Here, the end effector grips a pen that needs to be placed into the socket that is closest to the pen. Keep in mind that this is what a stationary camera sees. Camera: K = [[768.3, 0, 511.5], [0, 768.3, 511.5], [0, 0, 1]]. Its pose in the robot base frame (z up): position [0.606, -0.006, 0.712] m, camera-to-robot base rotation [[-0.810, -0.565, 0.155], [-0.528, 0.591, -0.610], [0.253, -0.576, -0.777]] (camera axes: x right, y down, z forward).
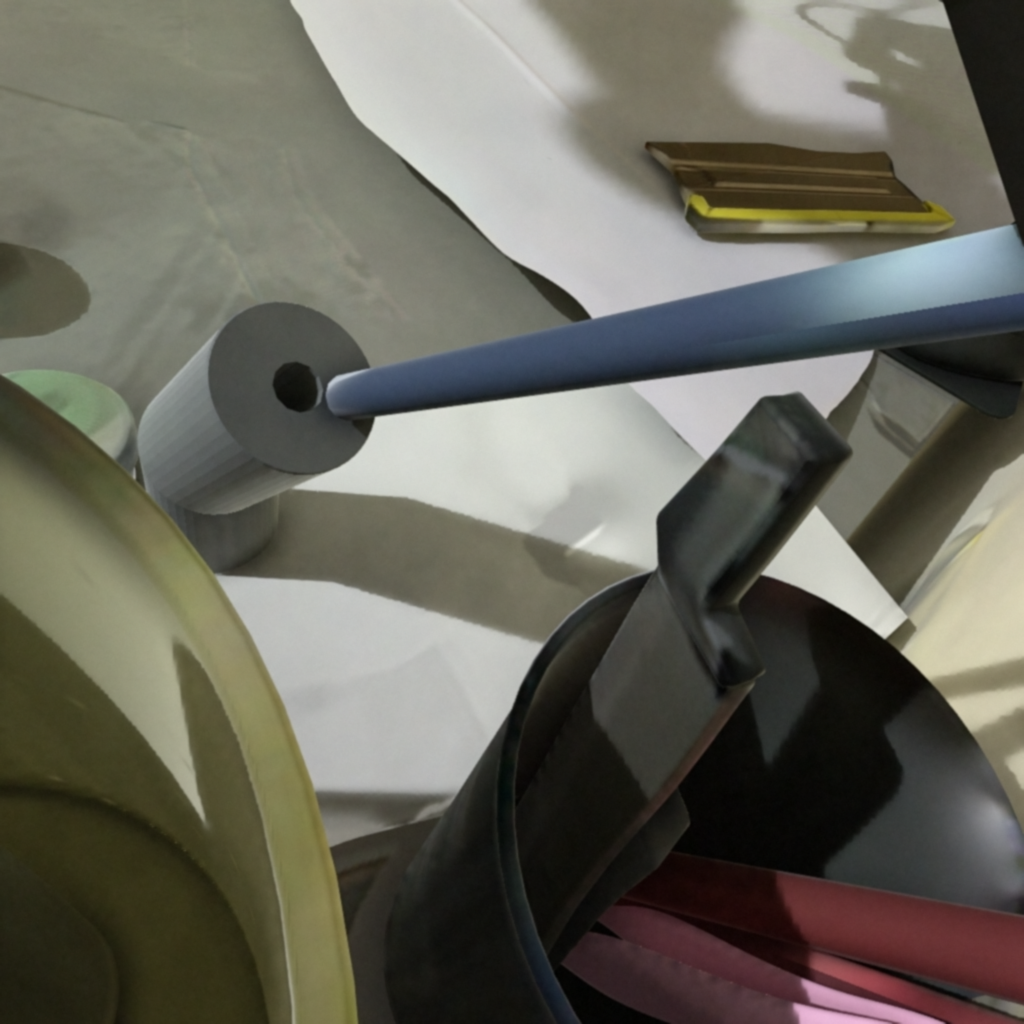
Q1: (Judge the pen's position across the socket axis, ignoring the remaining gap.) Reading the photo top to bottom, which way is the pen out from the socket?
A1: Toward the bottom
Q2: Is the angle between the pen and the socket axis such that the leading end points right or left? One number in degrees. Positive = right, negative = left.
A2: -5
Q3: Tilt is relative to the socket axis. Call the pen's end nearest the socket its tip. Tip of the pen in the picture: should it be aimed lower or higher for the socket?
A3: lower
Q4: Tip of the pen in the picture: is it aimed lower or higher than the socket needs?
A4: higher
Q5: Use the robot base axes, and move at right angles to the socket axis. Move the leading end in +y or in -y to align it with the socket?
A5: +y
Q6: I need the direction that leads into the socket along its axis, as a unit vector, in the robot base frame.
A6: [0.53, -0.08, -0.84]
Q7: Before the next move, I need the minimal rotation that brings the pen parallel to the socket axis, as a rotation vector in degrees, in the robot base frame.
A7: [2, 10, 1]
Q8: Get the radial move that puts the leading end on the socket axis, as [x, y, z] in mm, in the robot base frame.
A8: [5.7, 5.5, 3.1]
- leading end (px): [344, 398]
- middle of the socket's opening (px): [298, 387]
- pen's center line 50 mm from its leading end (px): [521, 366]
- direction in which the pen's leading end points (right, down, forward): [-0.67, -0.02, 0.74]
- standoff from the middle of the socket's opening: 2 mm
